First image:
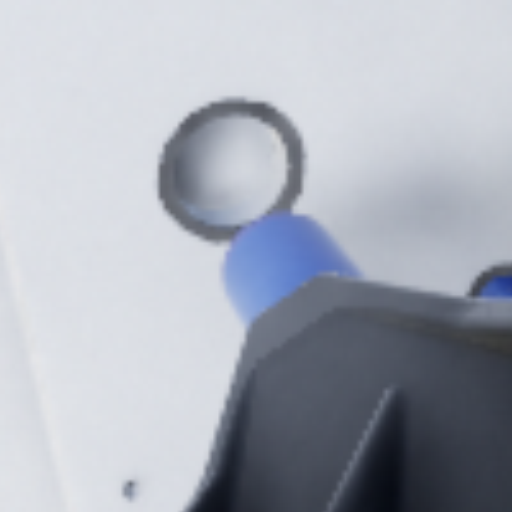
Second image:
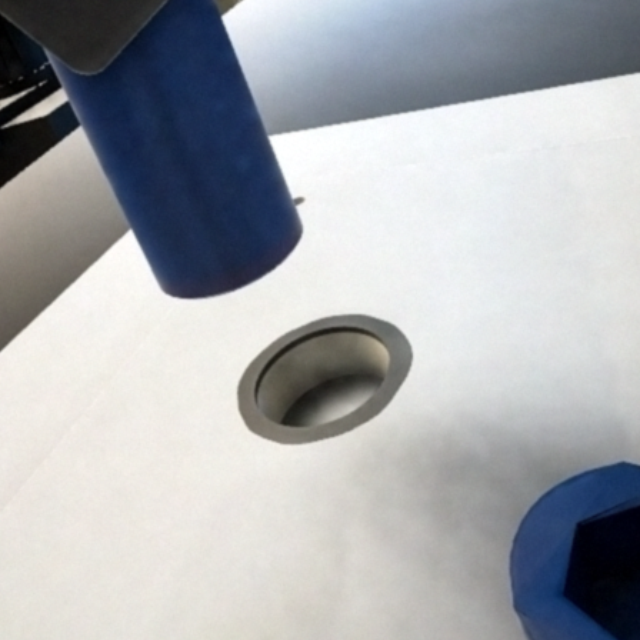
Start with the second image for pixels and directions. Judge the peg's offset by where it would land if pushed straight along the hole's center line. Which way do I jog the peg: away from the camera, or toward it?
away
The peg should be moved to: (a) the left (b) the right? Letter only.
b
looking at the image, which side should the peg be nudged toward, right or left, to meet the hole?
right
